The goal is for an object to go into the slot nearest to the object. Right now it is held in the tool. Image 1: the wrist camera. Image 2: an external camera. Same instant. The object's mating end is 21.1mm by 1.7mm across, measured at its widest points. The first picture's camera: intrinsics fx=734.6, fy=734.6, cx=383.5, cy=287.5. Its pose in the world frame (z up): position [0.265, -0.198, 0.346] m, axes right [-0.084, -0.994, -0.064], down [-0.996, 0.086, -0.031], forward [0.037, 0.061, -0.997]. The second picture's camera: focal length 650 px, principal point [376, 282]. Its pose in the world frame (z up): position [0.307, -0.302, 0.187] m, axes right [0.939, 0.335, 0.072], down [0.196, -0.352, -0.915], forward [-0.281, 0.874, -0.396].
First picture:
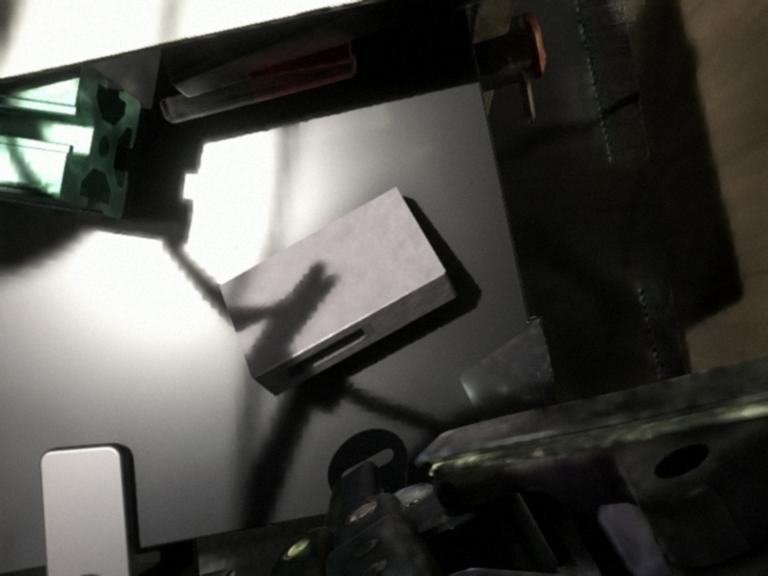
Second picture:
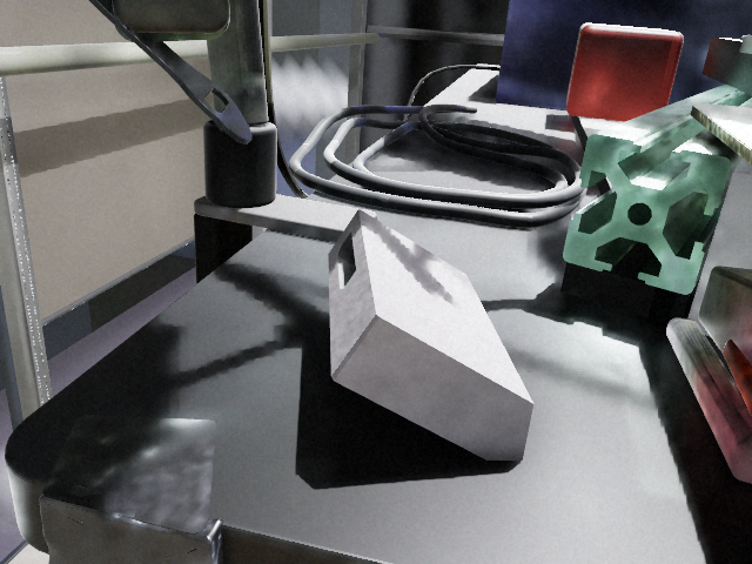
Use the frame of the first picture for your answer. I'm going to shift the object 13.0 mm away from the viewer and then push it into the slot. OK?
No. Tilt the object's tail end 15.3° away from the viewer, pivoting on its leading end. Then make that move, and guide it straight in.
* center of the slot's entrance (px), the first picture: [326, 353]
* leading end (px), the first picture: [355, 435]
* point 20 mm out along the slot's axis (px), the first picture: [351, 410]
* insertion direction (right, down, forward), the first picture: [-0.39, -0.75, 0.54]
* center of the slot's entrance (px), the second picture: [345, 260]
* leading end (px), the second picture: [250, 140]
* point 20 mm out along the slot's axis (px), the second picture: [273, 218]
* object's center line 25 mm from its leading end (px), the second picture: [162, 50]
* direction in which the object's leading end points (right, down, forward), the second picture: [0.65, 0.66, 0.37]
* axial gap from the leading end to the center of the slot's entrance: 33.1 mm
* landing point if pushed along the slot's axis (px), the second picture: [376, 217]
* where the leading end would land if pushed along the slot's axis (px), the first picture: [312, 334]
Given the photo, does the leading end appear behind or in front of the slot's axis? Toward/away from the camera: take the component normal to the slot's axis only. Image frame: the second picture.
in front
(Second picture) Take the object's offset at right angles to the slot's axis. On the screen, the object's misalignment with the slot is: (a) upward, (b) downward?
(a) upward
